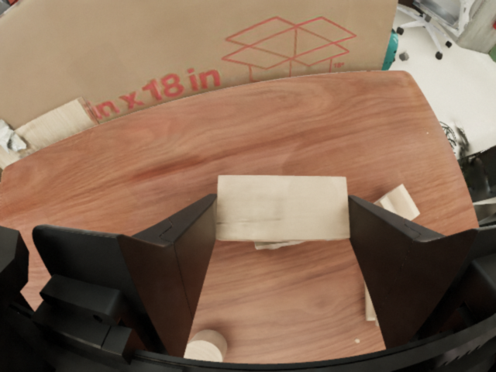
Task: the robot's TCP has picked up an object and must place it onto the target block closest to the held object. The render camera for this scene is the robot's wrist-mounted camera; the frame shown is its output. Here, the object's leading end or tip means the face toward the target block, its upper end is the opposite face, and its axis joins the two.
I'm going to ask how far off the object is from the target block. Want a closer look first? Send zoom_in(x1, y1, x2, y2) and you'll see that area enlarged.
zoom_in(160, 120, 340, 300)
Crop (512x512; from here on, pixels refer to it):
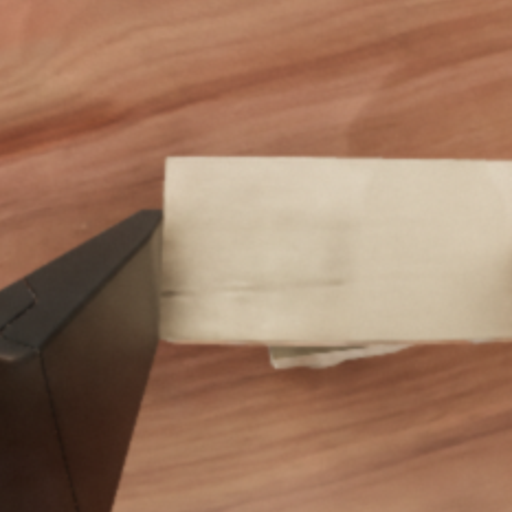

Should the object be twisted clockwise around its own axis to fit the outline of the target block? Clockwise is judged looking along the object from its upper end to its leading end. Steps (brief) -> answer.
Across its leading end, its midline runs from (174, 260) to (508, 261)
Matched to the target block, that would run from (175, 285) to (505, 237)
So it's rolled about 8° clockwise
So: no

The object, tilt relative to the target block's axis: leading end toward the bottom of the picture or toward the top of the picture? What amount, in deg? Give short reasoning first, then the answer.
Leading end at (345, 262)
10 mm back along its center line: (352, 252)
If it were straight, that would be at (352, 250)
The difference has a component of 2.6 px toward the bottom of the picture
At about 6.08 px/mm, that's 2.6 / 6.08 = 0.4 mm
Its upper end leans asin(0.4 / 10) = 2° that way, so its leading end points toward the top of the picture
So: 2° up

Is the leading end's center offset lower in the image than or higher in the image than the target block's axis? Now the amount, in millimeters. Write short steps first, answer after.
Leading end at (345, 262), target block at (344, 267)
Gap along the axis ≈ 1.5 mm
Pushed straight on, it lands at (344, 264)
Its miss has a component of 4.0 px toward the top of the picture
Scale that way ≈ 5.54 px/mm
Offset = 4.0 / 5.54 = 0.7 mm
So: 0.7 mm higher

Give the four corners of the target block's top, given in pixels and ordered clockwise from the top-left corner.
(249, 198), (411, 177), (441, 337), (271, 363)

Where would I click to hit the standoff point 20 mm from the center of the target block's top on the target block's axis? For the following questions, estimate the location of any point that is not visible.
(359, 242)

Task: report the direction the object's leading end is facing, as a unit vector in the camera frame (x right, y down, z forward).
[0.03, 0.26, 0.96]
